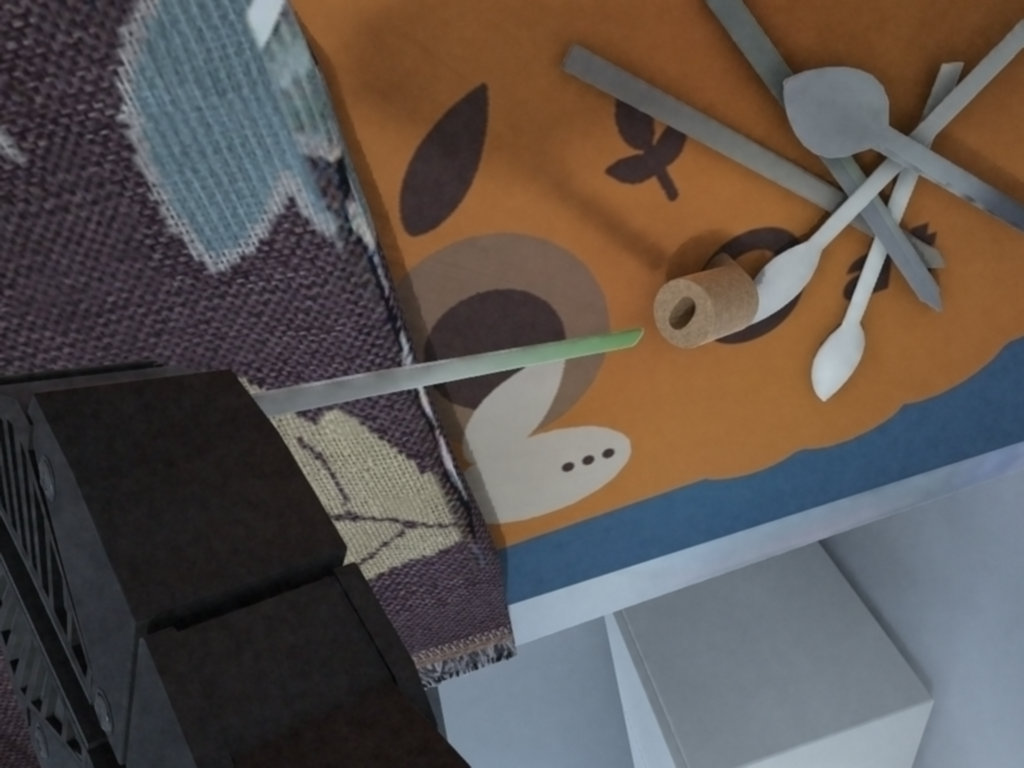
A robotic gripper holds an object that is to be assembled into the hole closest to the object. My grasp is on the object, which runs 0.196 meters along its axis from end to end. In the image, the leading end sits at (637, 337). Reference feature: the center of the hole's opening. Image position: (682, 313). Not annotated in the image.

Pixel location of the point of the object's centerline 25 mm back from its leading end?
(595, 345)

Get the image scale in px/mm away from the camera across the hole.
2.3

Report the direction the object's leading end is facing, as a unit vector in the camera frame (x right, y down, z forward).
[0.67, -0.15, 0.73]

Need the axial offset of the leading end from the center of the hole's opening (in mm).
22.3

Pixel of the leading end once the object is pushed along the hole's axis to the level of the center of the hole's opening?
(674, 325)

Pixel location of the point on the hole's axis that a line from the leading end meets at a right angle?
(645, 325)

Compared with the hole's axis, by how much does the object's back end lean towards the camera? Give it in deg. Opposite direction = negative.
6

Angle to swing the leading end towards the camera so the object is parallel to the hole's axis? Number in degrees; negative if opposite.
6

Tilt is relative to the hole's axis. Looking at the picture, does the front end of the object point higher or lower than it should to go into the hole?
lower

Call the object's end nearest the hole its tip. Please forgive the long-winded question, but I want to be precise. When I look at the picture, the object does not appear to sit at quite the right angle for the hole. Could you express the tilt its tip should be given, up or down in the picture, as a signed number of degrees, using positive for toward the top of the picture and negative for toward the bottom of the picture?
+4°

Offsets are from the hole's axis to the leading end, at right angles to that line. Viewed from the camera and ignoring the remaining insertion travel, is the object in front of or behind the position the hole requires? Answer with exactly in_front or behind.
behind

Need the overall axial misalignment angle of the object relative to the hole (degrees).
8
